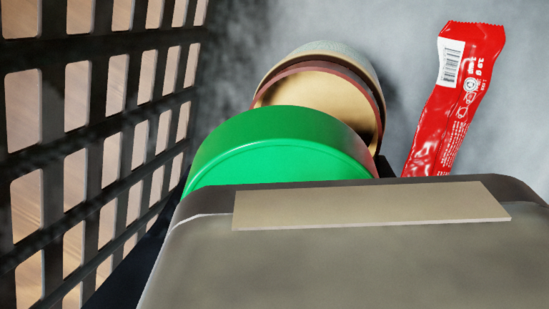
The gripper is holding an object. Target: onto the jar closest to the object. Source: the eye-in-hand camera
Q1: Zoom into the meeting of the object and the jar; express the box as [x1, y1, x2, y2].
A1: [130, 9, 430, 309]
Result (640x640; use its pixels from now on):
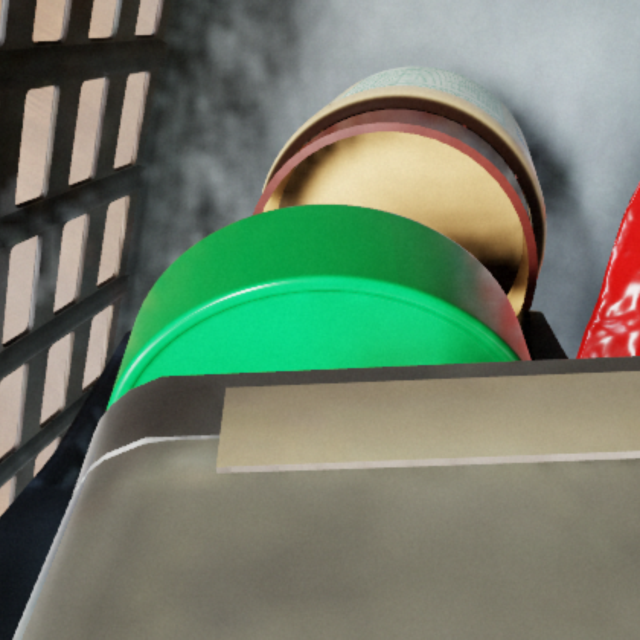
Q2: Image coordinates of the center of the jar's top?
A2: (386, 271)
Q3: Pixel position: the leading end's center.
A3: (325, 384)
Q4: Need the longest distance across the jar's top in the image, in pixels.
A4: 296 px
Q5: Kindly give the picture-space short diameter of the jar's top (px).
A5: 275 px
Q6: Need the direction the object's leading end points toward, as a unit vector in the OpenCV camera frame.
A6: [0.02, -0.53, 0.85]
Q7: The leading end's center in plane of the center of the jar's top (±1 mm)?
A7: no
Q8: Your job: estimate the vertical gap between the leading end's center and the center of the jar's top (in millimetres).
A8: 36 mm
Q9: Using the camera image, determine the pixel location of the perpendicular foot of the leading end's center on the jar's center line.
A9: (364, 341)
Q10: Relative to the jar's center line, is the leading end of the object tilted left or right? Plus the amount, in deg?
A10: left, 12.1 degrees
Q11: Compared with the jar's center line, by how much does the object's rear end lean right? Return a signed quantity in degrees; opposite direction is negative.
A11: +12.1
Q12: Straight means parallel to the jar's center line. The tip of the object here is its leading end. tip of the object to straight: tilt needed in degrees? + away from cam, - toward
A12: +7.1°
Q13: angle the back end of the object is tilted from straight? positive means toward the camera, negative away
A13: -7.1°
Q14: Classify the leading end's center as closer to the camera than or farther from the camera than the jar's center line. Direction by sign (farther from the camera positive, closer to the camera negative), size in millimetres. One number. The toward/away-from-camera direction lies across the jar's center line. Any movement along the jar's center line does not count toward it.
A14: +10
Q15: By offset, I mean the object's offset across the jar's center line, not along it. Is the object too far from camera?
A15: Yes
